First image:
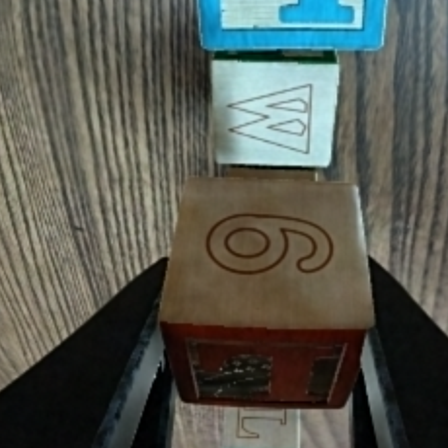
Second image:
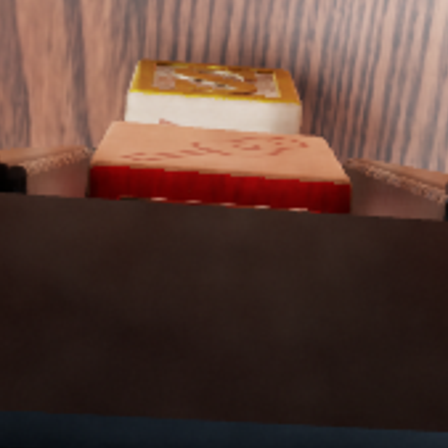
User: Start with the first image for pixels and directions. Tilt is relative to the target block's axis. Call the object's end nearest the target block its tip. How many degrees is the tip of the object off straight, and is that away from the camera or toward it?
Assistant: 5°, toward the camera

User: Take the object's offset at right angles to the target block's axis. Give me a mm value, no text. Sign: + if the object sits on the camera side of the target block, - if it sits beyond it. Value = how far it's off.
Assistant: -3.7

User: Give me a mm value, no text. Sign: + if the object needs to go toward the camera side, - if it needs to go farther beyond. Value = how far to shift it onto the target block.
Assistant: 3.7
